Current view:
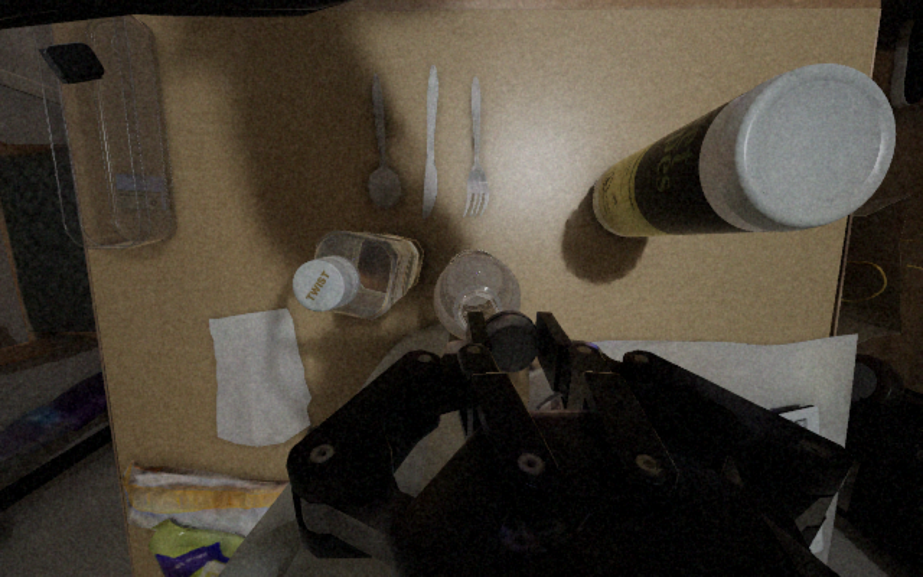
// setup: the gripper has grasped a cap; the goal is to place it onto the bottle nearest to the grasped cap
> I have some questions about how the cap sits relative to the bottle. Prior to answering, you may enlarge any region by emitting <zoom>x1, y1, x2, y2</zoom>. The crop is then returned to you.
<zoom>440, 260, 590, 410</zoom>
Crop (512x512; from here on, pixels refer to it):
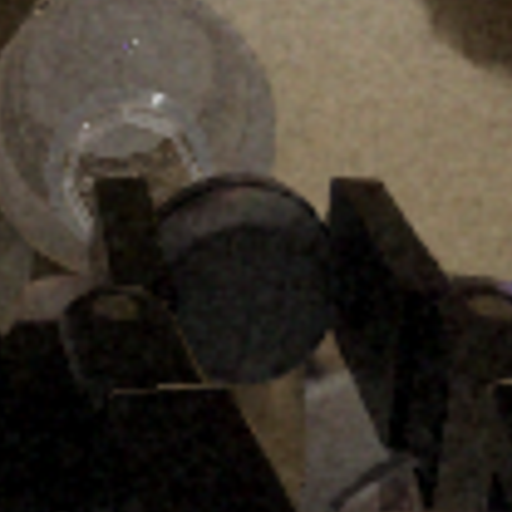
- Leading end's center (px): [232, 268]
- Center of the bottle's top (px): [130, 181]
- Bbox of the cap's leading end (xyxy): [133, 173, 332, 359]
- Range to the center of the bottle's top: 21.1 cm
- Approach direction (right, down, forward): [0.02, -0.14, 0.99]
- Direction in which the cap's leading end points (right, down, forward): [-0.04, -0.31, 0.95]
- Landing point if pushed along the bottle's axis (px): [207, 207]
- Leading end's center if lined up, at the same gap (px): [138, 237]
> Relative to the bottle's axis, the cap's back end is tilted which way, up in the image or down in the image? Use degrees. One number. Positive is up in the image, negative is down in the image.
-10
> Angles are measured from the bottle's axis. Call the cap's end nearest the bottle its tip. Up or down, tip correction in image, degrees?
Down 10°
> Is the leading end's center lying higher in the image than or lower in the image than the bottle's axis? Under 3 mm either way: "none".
Lower
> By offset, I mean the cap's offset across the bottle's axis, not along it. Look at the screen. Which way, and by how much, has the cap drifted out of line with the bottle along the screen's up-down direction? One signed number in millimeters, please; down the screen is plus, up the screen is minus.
+5 mm
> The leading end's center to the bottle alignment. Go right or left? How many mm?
Left, 14 mm
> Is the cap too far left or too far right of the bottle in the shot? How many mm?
Right, 14 mm
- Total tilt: 11°
